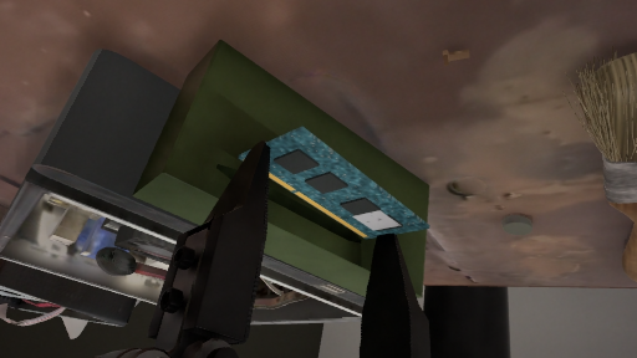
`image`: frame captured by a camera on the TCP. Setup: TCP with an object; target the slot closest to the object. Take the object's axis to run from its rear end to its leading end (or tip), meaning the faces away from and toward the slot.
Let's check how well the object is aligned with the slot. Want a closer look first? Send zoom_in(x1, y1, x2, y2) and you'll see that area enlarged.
zoom_in(150, 88, 420, 358)
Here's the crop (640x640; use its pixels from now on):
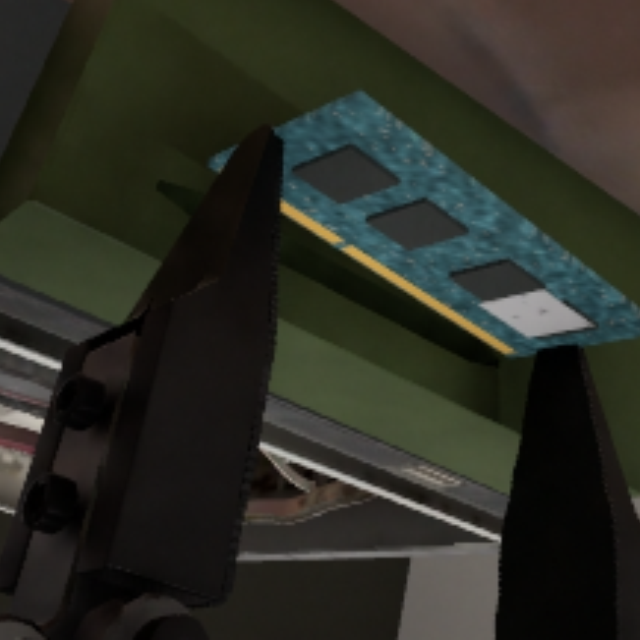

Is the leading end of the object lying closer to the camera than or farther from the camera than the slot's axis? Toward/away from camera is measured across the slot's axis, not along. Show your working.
Leading end at [377, 270], slot at [347, 283]
Gap along the axis ≈ 5.7 mm
Pushed straight in, it lands at [355, 278]
Its miss has a component of 9.5 px farther from the camera
Scale that way ≈ 4.84 px/mm
Offset = 9.5 / 4.84 = 2.0 mm
Answer: farther

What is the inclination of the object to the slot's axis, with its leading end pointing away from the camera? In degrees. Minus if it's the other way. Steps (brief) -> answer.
If it were straight, the object would be seen about 41° from end-on
It's seen about 47° from end-on
Its rear end leans 47 - 41 = 6° farther from the camera, so its leading end points closer to the camera
Answer: -6
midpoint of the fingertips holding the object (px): [430, 237]
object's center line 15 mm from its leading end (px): [450, 250]
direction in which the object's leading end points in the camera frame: [-0.72, 0.23, 0.66]
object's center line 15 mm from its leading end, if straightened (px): [442, 246]
